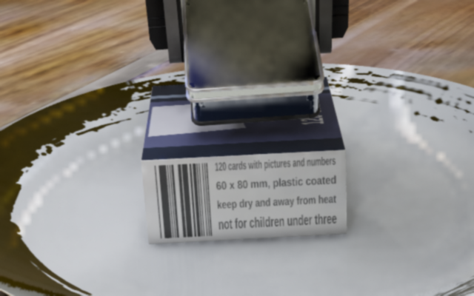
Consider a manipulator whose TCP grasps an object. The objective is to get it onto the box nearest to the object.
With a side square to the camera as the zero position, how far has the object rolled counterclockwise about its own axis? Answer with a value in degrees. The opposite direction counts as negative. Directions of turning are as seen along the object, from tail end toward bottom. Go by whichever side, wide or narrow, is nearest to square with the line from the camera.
3

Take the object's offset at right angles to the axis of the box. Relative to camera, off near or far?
Far

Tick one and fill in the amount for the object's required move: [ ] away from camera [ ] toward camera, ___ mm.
Toward camera, 5.3 mm

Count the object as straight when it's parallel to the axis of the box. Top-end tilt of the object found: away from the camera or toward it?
The top end is tilted 21° toward the camera.

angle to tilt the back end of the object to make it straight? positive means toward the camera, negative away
-21°

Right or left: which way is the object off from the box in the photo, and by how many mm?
Right, 4.7 mm

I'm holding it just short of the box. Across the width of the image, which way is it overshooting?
To the right.

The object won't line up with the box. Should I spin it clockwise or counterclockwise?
Spin it 2° clockwise.

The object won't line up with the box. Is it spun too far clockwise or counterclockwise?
It's spun 2° too far counterclockwise.
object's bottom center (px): [250, 61]
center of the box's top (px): [241, 114]
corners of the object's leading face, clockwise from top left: [185, 10], [302, 3], [321, 118], [191, 127]
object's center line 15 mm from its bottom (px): [249, 33]
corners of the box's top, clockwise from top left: [151, 84], [327, 75], [346, 149], [139, 160]
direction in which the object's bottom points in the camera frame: [0.04, 0.71, 0.70]
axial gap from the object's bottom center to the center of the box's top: 2.09 cm
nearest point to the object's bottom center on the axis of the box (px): [238, 66]
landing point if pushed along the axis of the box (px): [252, 109]
